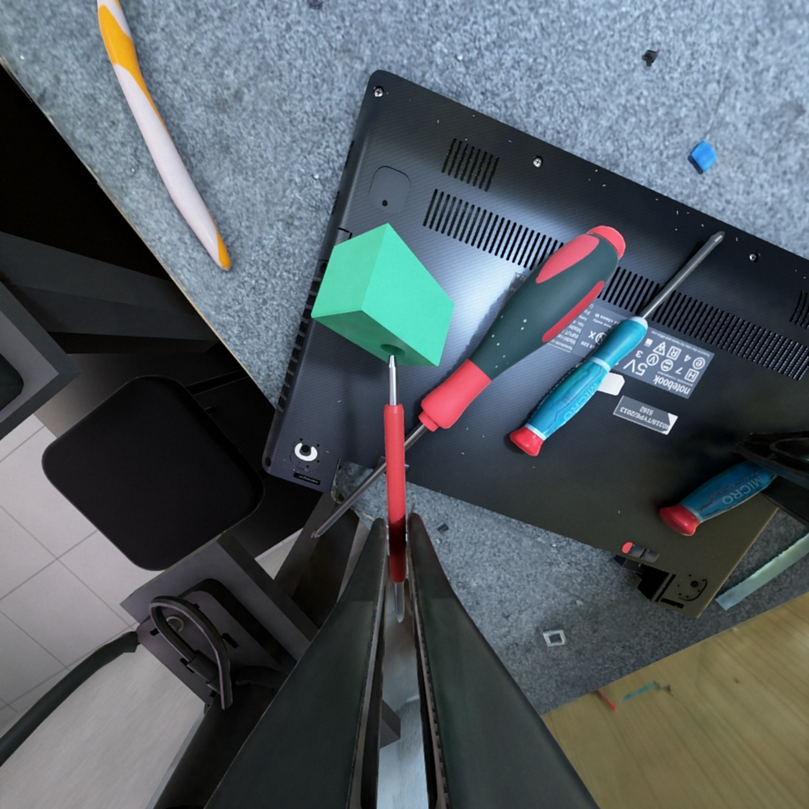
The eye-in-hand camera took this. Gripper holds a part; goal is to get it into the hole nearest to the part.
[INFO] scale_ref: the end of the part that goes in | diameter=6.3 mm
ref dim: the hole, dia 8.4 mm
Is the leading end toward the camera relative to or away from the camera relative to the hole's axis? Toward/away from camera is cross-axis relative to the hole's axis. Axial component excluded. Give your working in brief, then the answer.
Leading end at [392, 354], hole at [392, 349]
Gap along the axis ≈ 0.6 mm
Pushed straight in, it lands at [392, 353]
Its miss has a component of 3.3 px away from the camera
Scale that way ≈ 0.94 px/mm
Offset = 3.3 / 0.94 = 3.5 mm
=> away

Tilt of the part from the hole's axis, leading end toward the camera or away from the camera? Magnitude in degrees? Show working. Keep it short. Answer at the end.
If it were straight, the part would be seen about 73° from end-on
It's seen about 89° from end-on
Its tail end leans 89 - 73 = 16° away from the camera, so its leading end points toward the camera
=> toward, 16°

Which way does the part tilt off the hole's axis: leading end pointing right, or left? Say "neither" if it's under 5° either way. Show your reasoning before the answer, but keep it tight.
Leading end at [392, 354]
50 mm back along its center line: [396, 495]
If it were straight, that would be at [347, 507]
The difference has a component of 46.7 px right
At about 3.0 px/mm, that's 46.7 / 3.0 = 15.6 mm
Its tail end leans asin(15.6 / 50) = 18° that way, so its leading end points left
=> left

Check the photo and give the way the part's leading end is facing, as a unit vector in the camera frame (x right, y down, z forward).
[-0.02, -0.99, -0.17]
